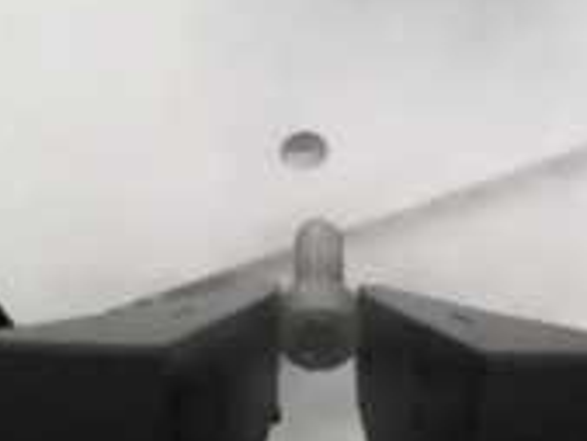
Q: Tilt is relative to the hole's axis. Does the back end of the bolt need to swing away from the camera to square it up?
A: Yes
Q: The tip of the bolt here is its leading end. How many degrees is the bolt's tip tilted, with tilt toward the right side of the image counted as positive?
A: 5°
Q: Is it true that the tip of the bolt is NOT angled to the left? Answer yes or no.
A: yes
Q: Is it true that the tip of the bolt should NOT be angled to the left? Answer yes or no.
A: no
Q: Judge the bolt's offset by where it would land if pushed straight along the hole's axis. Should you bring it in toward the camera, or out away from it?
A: In toward the camera
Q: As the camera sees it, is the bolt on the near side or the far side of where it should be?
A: the far side
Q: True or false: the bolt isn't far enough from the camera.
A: False
